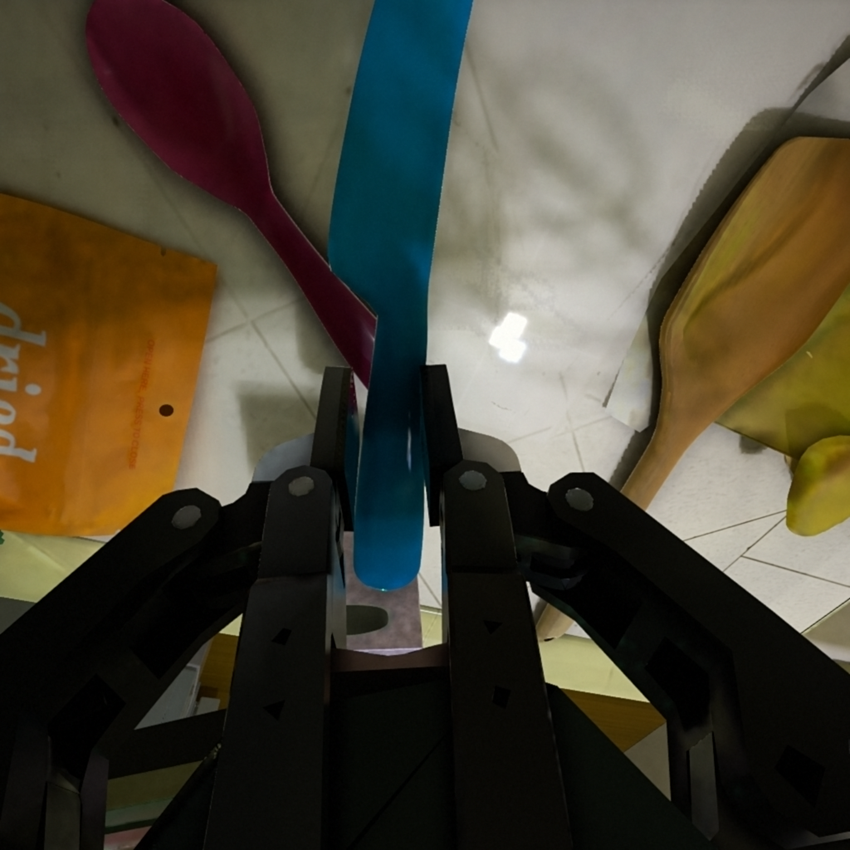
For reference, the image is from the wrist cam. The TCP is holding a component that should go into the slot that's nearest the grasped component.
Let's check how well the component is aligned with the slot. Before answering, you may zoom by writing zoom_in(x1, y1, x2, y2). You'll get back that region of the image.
zoom_in(260, 400, 540, 680)
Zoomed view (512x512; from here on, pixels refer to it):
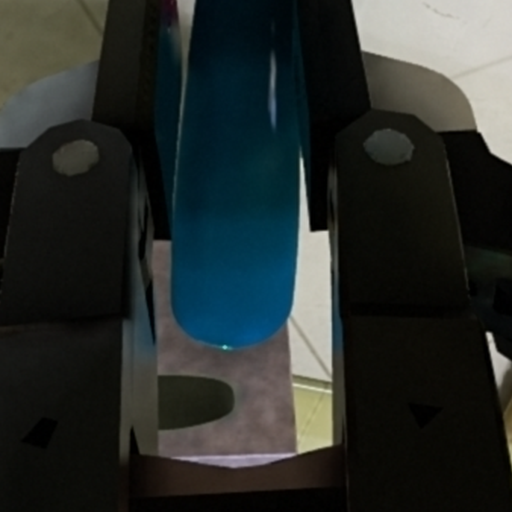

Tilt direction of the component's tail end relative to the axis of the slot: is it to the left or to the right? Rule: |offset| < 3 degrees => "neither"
neither

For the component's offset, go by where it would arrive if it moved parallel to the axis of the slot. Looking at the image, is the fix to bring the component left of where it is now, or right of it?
The fix is to bring it left.

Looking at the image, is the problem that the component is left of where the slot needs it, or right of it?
It's right of it.

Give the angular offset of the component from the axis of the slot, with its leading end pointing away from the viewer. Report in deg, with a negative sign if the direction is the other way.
-4

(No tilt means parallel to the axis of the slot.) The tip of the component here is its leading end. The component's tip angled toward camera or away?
toward

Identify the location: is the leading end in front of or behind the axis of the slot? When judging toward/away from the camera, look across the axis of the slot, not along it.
behind

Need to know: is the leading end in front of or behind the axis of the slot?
behind

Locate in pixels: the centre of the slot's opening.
(164, 401)

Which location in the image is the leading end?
(231, 341)

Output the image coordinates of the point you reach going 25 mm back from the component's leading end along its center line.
(236, 244)

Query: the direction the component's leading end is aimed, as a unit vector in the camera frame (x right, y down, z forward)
[-0.08, 0.85, 0.52]

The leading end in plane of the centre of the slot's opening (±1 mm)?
no

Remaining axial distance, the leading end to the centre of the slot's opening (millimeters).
12.7 mm

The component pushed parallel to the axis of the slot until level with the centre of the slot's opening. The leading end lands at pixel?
(229, 381)
